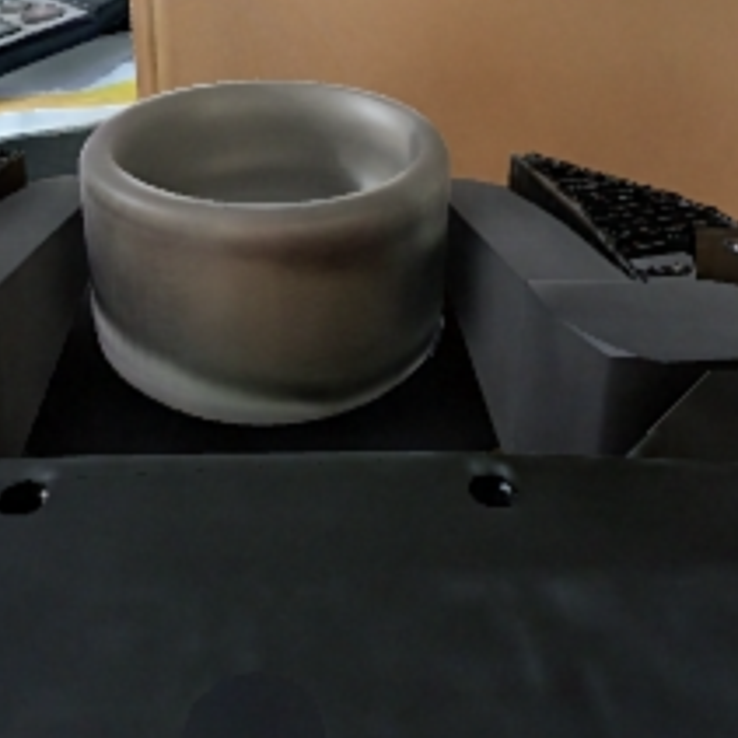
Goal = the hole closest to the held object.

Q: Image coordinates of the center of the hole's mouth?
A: (276, 307)

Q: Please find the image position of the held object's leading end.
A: (271, 315)

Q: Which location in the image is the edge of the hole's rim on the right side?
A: (440, 303)

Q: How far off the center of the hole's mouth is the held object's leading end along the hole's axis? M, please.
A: 0.002 m

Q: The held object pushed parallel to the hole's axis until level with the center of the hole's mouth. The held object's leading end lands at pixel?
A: (271, 322)

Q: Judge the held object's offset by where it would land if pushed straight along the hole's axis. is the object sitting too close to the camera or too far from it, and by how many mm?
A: too close to the camera, 5 mm

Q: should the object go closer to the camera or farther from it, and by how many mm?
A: farther from the camera, 5 mm

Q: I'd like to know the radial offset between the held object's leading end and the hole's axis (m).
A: 0.005 m
